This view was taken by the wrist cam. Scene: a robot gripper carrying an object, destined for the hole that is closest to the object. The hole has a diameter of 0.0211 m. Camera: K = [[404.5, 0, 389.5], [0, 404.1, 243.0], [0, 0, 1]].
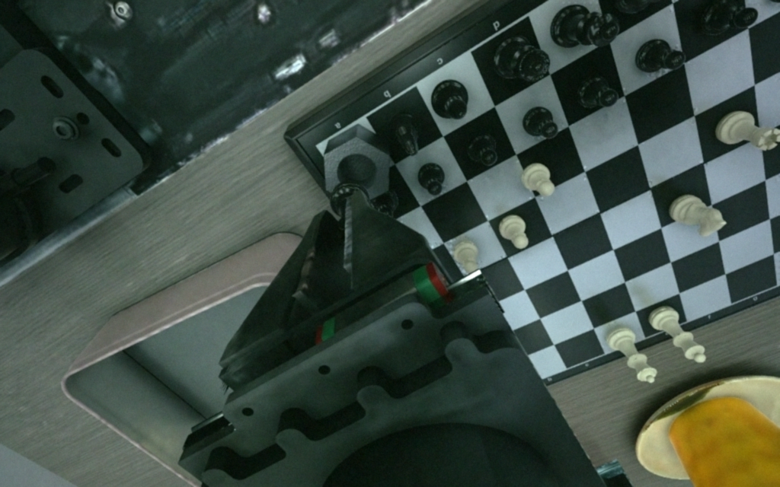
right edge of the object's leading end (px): (369, 198)
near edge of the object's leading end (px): (352, 179)
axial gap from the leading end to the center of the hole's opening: 34 mm
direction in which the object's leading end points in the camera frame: [-0.08, -0.63, 0.77]
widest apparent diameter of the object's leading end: 39 px
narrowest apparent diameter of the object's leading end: 33 px
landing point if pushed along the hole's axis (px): (353, 169)
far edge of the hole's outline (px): (354, 191)
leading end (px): (350, 196)
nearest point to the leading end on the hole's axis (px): (354, 200)
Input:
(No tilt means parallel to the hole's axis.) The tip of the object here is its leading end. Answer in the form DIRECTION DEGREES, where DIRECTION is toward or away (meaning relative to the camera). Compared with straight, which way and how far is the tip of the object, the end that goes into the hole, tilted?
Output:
toward 8
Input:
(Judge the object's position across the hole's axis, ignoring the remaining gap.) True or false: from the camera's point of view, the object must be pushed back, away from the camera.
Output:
True
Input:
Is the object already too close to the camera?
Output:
Yes
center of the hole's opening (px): (357, 173)
